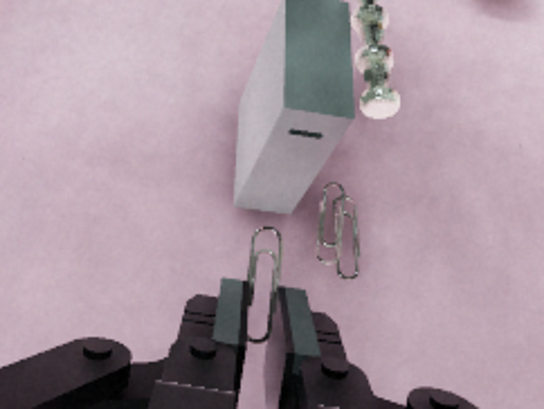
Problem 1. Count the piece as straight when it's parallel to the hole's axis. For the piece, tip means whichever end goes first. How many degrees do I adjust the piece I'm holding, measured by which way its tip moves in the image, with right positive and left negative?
-4°

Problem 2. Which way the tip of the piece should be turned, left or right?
It should be turned to the left.

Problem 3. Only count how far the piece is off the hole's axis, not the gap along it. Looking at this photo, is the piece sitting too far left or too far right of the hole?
It's sitting too far left.
